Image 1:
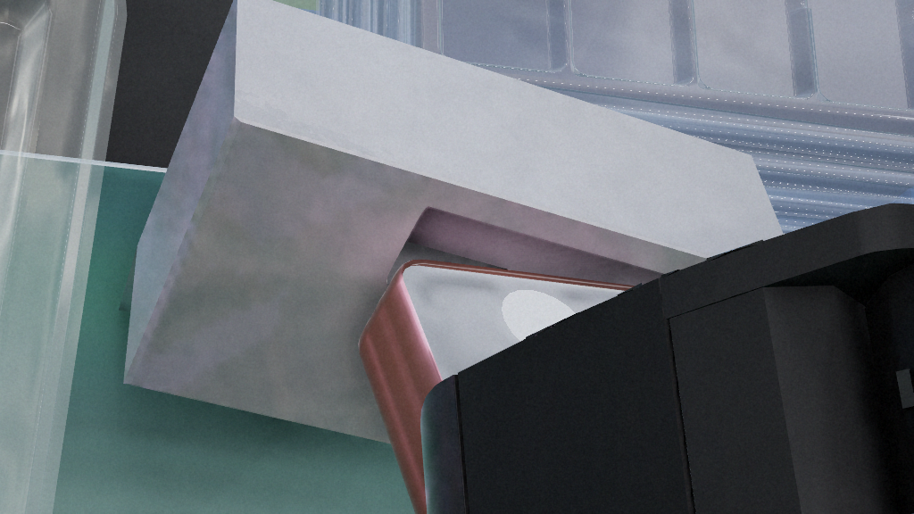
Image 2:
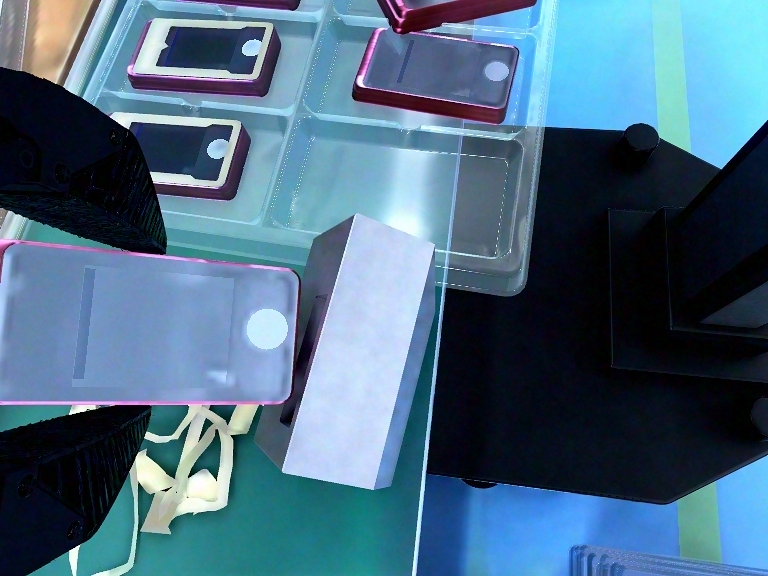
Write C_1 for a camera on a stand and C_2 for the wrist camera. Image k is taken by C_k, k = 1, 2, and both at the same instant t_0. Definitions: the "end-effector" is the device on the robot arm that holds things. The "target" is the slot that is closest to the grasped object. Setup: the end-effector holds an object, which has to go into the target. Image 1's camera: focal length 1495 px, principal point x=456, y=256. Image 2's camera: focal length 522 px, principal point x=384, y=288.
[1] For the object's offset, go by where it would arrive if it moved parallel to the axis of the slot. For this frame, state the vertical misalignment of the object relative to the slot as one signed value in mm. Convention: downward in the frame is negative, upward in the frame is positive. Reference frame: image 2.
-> +7 mm
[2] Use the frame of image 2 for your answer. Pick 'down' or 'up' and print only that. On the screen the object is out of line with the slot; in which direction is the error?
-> up
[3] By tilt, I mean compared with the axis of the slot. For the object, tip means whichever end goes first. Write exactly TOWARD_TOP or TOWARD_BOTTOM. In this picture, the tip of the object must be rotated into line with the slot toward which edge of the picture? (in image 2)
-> TOWARD_BOTTOM
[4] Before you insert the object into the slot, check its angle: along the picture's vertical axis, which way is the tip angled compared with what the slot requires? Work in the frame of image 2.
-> Up
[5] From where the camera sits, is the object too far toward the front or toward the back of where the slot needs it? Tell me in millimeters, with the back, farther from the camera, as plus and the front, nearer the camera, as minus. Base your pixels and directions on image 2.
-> +2 mm
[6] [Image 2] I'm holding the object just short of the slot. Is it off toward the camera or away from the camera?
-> It's off away from the camera.
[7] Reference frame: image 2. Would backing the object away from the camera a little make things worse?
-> Yes
